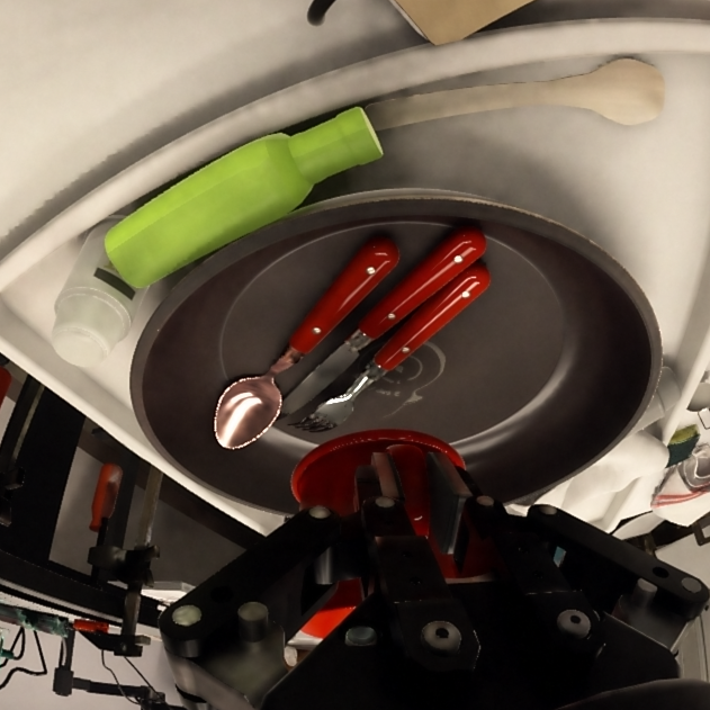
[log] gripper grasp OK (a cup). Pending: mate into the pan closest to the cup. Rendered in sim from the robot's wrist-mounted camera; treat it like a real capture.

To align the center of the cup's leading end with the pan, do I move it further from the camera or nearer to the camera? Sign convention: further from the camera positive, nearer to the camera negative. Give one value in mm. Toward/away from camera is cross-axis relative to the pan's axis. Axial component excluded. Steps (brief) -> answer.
Leading end at (378, 478), pan at (401, 439)
Gap along the axis ≈ 31.1 mm
Pushed straight in, it lands at (376, 428)
Its miss has a component of 12.9 px nearer to the camera
Scale that way ≈ 0.87 px/mm
Offset = 12.9 / 0.87 = 14.8 mm
Answer: 14.8
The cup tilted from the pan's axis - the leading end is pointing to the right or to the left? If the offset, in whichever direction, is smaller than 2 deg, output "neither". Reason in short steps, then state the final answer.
Leading end at (378, 478)
10 mm back along its center line: (379, 495)
If it were straight, that would be at (379, 496)
The difference has a component of 0.4 px to the right
At about 1.92 px/mm, that's 0.4 / 1.92 = 0.2 mm
Its tail end leans asin(0.2 / 10) = 1° that way, so its leading end points to the left
Answer: neither
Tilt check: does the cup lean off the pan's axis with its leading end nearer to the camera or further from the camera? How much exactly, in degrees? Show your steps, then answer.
If it were straight, the cup would be seen about 65° from end-on
It's seen about 59° from end-on
Its tail end leans 65 - 59 = 6° nearer to the camera, so its leading end points further from the camera
Answer: Further, 6 deg
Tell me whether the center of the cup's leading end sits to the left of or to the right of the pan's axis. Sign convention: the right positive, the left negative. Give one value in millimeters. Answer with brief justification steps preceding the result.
Leading end at (378, 478), pan at (401, 439)
Gap along the axis ≈ 31.1 mm
Pushed straight in, it lands at (376, 428)
Its miss has a component of 24.7 px to the left
Scale that way ≈ 1.73 px/mm
Offset = 24.7 / 1.73 = 14.3 mm
Answer: -14.3
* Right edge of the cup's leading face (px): (463, 471)
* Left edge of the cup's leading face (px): (294, 485)
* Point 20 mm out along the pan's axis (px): (404, 470)
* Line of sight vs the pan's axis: 61 deg
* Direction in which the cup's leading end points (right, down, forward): [0.03, -0.78, 0.62]
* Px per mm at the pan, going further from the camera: 0.8
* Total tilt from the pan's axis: 7 deg
